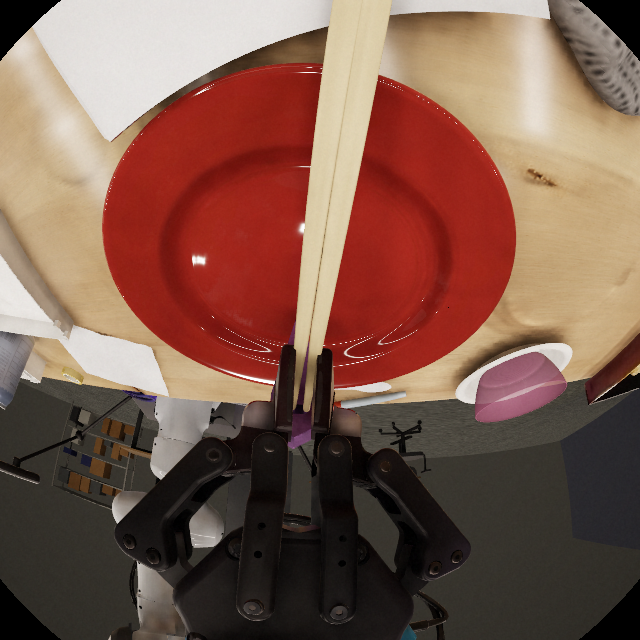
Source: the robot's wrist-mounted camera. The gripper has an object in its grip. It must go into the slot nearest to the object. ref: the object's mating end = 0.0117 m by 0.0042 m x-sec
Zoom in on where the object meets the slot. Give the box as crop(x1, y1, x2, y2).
crop(250, 360, 350, 460)
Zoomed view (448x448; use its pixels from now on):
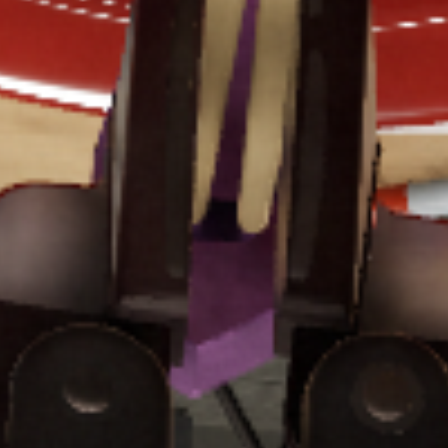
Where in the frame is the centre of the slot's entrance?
(203, 219)
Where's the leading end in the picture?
(222, 214)
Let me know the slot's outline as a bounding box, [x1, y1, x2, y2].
[151, 196, 255, 242]
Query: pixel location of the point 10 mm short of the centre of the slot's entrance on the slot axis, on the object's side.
(206, 193)
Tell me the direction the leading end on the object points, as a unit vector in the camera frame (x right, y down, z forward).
[-0.12, 0.72, 0.68]
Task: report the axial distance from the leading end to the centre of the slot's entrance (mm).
4.2
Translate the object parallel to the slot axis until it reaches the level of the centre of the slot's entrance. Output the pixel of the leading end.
(220, 224)
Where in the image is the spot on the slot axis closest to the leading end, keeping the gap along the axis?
(205, 209)
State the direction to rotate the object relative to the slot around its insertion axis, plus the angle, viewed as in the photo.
counterclockwise, 6.5°
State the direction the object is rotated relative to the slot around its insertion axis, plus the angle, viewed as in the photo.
clockwise, 6.5°
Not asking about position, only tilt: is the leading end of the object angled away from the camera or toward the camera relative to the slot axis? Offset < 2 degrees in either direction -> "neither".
toward
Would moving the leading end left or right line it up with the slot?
left
